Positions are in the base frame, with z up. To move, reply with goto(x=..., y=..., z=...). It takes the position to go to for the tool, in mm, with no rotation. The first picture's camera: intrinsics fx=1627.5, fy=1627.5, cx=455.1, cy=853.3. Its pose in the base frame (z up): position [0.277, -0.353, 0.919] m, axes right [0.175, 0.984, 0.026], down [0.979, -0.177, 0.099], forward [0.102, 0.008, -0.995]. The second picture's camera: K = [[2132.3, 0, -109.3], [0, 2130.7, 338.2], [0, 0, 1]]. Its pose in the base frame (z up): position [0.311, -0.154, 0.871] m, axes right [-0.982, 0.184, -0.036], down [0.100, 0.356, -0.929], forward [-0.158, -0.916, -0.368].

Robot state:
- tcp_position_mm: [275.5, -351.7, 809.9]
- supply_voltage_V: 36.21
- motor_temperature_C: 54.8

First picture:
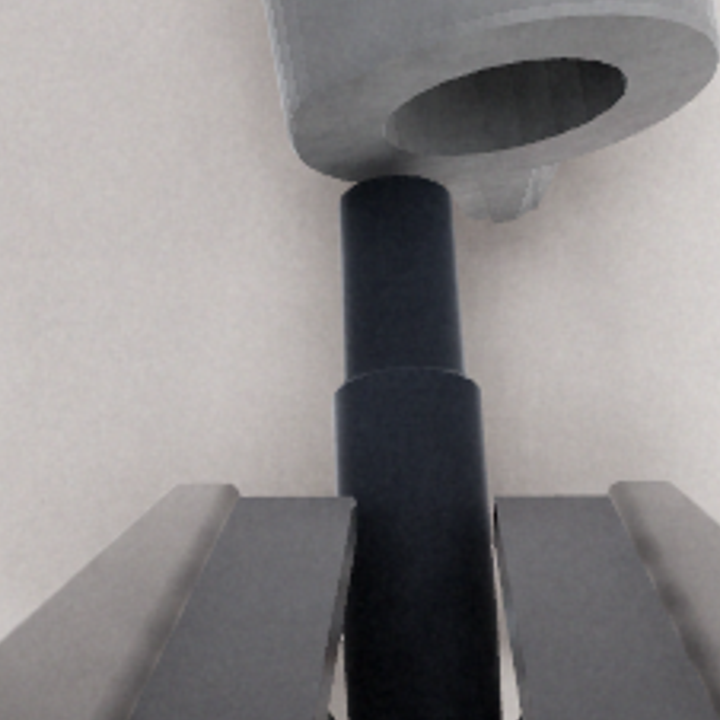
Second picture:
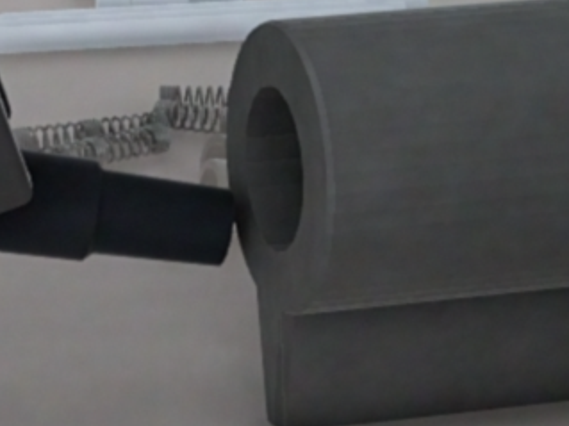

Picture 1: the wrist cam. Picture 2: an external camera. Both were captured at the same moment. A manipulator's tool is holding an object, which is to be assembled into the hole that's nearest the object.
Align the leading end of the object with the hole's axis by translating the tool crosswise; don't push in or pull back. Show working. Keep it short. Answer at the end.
Now at [275.5, -351.7, 809.9]
Move by [0.0, 7.7, 8.2]
x: 275.5 + 0.0 = 275.5
y: -351.7 + 7.7 = -344.0
z: 809.9 + 8.2 = 818.1
Answer: goto(x=275.5, y=-344.0, z=818.1)
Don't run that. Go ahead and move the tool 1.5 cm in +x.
goto(x=290.5, y=-351.7, z=809.9)
